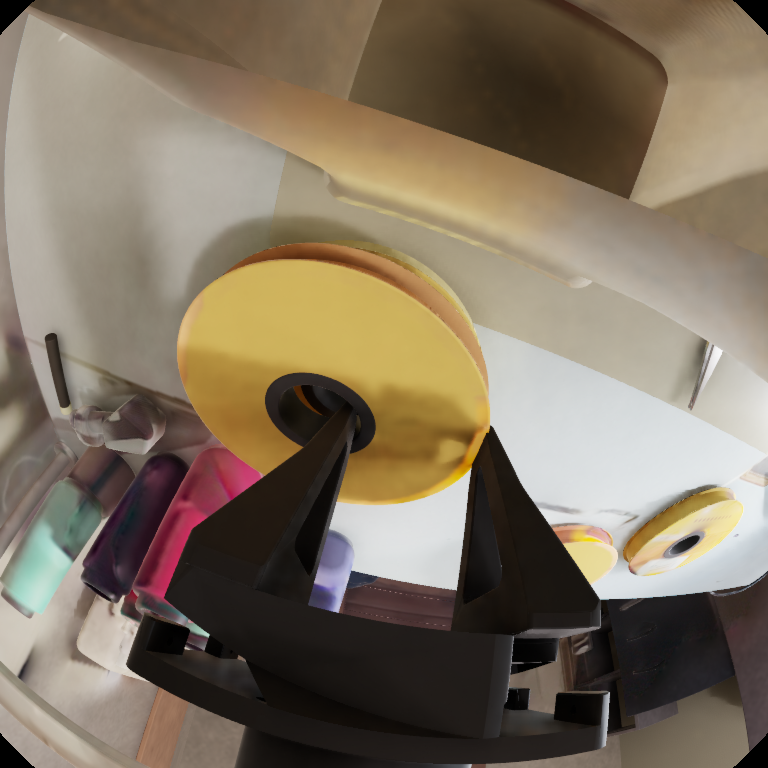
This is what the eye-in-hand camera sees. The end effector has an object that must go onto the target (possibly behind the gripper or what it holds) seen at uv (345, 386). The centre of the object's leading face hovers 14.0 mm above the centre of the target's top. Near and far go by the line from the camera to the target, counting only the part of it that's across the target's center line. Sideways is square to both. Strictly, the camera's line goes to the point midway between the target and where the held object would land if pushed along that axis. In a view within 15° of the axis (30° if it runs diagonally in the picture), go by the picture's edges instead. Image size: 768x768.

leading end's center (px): (330, 390)
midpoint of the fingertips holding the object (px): (418, 422)
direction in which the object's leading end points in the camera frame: [0.18, -0.65, 0.74]
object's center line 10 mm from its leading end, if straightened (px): (324, 406)
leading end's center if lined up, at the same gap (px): (339, 406)
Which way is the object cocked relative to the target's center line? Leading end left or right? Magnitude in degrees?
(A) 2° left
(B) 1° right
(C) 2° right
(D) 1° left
C
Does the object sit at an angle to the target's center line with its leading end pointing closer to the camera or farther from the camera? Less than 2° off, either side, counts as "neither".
closer
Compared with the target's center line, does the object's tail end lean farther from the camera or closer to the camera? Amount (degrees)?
8° farther
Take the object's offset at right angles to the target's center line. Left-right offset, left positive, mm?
5 mm
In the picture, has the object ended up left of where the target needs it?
Yes
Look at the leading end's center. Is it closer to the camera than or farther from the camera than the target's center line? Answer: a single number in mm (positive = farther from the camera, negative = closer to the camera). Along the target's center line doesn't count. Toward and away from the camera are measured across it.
-6
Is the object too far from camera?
No
